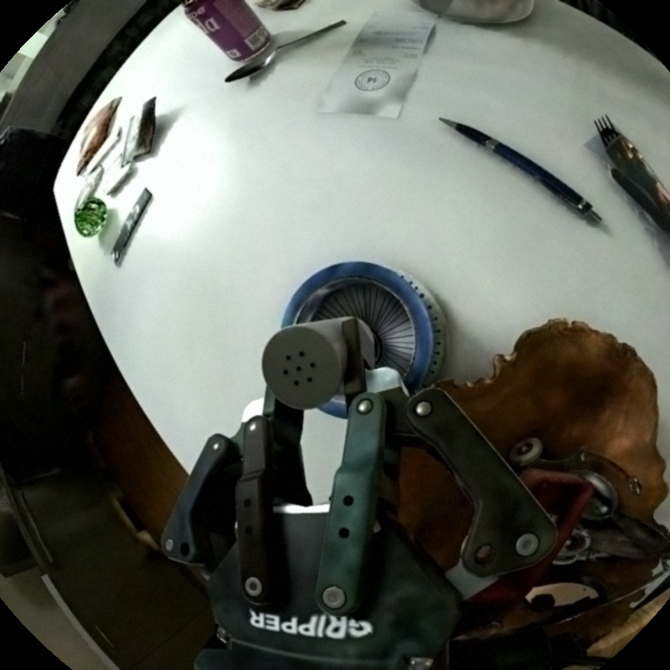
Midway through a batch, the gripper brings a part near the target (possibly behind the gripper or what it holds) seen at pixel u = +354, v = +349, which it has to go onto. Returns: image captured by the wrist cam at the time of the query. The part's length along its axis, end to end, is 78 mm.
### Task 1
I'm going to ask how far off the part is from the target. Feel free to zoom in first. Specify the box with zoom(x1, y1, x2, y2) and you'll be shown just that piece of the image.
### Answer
zoom(220, 260, 400, 440)
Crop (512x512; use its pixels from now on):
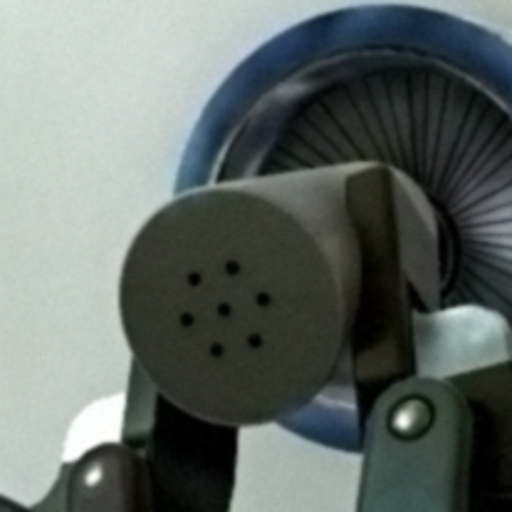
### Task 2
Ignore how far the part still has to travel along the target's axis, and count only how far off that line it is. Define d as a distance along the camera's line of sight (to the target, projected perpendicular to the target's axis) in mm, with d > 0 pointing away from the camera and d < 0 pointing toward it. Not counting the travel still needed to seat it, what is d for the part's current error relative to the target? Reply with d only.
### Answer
1.4
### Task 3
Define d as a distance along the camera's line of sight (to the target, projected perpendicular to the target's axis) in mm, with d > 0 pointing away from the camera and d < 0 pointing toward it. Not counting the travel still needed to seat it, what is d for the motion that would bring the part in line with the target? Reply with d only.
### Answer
-1.4
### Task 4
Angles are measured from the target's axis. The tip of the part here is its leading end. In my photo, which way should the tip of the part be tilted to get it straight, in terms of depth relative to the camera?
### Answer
Toward the camera
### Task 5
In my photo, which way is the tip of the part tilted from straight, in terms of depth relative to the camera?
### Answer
Away from the camera
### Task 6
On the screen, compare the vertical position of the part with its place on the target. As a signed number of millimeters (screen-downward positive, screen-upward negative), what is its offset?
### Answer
-4.6 mm
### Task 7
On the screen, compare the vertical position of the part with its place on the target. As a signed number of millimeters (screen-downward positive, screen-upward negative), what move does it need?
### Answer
+4.6 mm
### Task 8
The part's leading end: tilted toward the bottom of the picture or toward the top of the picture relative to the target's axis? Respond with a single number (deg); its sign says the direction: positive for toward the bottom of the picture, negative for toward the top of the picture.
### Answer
-6
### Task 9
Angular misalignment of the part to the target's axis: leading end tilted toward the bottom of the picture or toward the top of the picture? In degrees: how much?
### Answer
Up, 6 deg
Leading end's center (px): [365, 235]
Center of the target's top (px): [382, 254]
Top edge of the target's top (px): [375, 187]
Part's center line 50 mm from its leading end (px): [293, 273]
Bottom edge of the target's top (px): [389, 321]
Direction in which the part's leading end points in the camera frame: [0.27, -0.10, 0.96]
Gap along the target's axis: 7.1 mm
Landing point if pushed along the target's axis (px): [374, 234]
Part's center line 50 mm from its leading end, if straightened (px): [271, 240]
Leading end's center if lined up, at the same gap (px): [373, 255]
